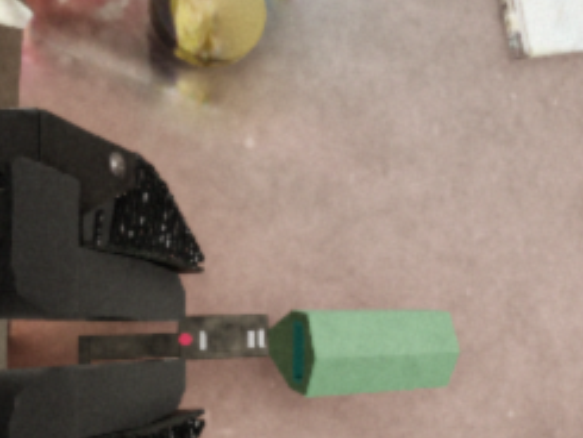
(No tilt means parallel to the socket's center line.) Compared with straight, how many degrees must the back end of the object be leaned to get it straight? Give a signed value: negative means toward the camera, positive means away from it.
-8°
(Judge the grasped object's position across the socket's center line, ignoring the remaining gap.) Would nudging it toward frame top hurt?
Yes
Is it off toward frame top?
Yes
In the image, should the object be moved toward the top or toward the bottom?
Bottom
